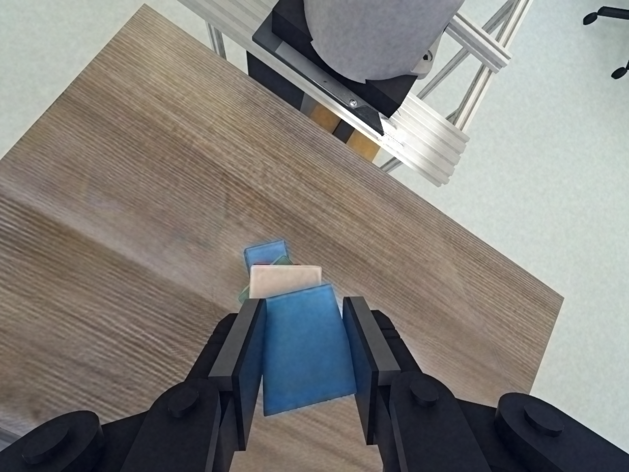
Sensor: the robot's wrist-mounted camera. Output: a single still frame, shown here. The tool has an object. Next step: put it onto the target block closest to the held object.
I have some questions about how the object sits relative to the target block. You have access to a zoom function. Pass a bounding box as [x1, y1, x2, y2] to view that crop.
[200, 240, 400, 440]
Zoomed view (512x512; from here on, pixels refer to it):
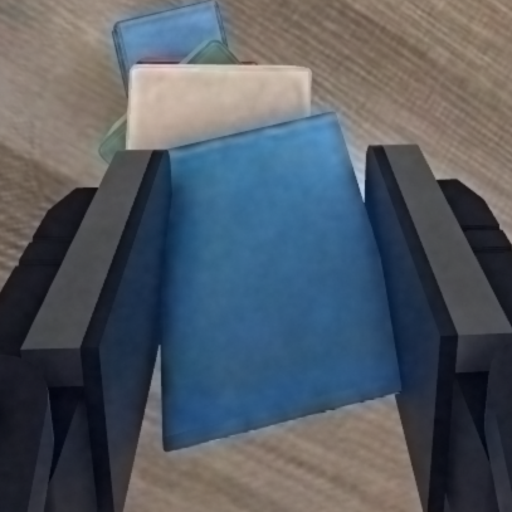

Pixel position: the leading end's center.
(266, 217)

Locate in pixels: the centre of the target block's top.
(220, 155)

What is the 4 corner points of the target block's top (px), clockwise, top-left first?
(128, 65), (312, 67), (309, 241), (120, 250)

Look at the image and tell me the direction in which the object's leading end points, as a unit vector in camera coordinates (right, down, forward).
[-0.05, 0.07, 1.00]

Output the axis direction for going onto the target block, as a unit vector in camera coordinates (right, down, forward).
[-0.20, 0.08, 0.98]

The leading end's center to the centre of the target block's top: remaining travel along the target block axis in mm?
Can't tell exactly from nearly end-on: roughly 2 to 13 mm. A side view would settle it.

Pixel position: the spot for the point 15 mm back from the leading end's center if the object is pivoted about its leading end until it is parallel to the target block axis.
(283, 249)

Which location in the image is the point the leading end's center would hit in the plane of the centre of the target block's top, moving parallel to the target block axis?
(262, 210)

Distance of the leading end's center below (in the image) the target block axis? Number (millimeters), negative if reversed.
9.3

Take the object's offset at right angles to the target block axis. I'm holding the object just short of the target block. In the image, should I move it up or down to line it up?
up

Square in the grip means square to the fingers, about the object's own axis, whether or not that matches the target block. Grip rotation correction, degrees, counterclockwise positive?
-12°

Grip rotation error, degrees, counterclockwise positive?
+12°

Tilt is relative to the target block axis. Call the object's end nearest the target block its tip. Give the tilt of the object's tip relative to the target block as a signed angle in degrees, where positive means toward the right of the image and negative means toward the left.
+9°

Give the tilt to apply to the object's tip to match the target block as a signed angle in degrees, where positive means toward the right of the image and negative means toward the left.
-9°

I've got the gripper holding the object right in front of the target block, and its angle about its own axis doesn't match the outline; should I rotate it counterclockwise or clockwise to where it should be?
Rotate it 14° clockwise.

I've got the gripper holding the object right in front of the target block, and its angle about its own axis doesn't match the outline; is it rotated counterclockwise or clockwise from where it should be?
It's rotated 14° counterclockwise from where it should be.
